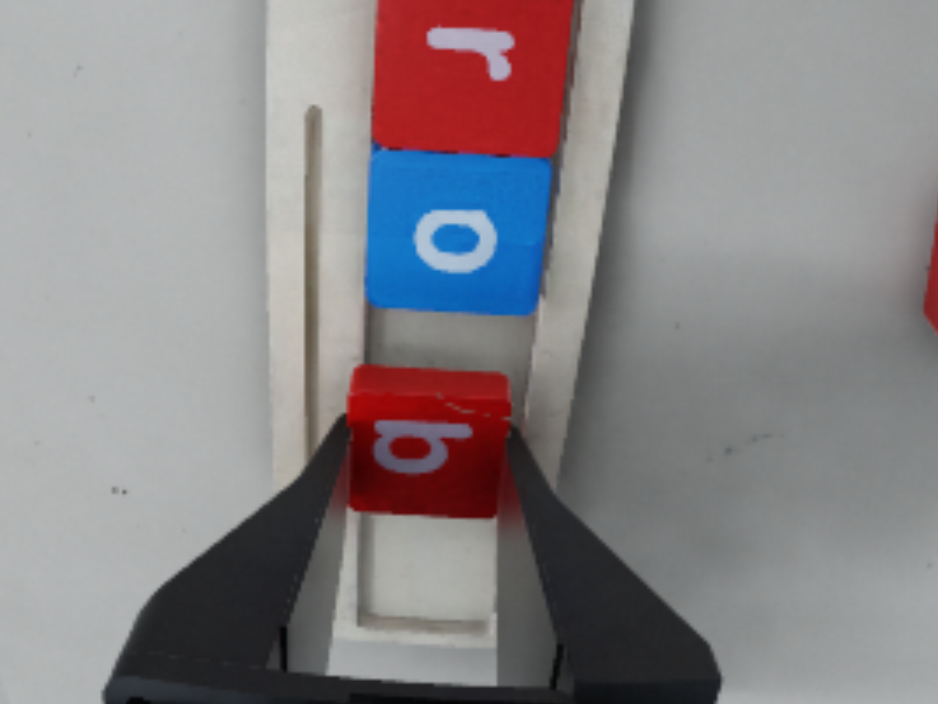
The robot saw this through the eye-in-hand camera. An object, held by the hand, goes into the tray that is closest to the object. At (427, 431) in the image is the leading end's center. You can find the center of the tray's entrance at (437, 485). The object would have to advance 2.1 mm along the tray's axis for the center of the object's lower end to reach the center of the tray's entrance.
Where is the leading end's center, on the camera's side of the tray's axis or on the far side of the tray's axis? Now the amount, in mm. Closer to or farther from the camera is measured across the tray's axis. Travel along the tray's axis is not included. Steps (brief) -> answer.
Leading end at (427, 431), tray at (437, 485)
Gap along the axis ≈ 2.1 mm
Pushed straight in, it lands at (427, 424)
Its miss has a component of 60.3 px towards the camera
Scale that way ≈ 3.55 px/mm
Offset = 60.3 / 3.55 = 17.0 mm
=> 17.0 mm to the camera's side
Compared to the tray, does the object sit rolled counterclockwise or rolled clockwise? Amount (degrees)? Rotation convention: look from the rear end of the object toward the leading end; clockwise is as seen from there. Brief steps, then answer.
Across its leading end, its midline runs from (351, 426) to (504, 435)
Matched to the tray, that would run from (351, 425) to (504, 435)
So it's rolled about 1° counterclockwise
=> 1° counterclockwise
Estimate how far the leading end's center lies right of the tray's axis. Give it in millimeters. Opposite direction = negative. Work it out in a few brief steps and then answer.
Leading end at (427, 431), tray at (437, 485)
Gap along the axis ≈ 2.1 mm
Pushed straight in, it lands at (427, 424)
Its miss has a component of 12.0 px left
Scale that way ≈ 4.73 px/mm
Offset = 12.0 / 4.73 = 2.5 mm
=> -2.5
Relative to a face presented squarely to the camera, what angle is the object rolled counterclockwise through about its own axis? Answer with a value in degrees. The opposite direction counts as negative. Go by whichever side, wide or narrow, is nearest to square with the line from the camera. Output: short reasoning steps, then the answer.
Across its leading end, its midline runs from (351, 426) to (504, 435)
Square to the camera, that would run from (351, 426) to (504, 434)
So it's rolled about 1° clockwise
=> -1
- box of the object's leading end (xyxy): [350, 362, 511, 492]
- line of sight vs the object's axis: 39°
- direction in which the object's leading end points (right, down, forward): [0.01, -0.43, 0.91]
